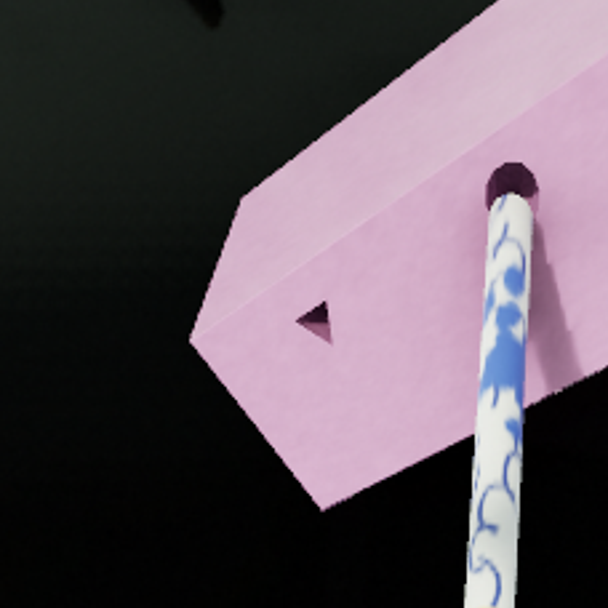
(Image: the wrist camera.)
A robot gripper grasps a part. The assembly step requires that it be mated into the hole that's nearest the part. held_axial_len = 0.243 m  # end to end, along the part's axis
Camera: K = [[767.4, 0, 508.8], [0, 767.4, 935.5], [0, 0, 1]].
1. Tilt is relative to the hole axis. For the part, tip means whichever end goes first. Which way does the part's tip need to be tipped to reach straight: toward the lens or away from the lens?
Away from the lens, by 13°.
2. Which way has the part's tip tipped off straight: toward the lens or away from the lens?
Toward the lens, by 13°.
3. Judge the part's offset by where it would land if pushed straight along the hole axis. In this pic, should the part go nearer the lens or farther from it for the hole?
Nearer
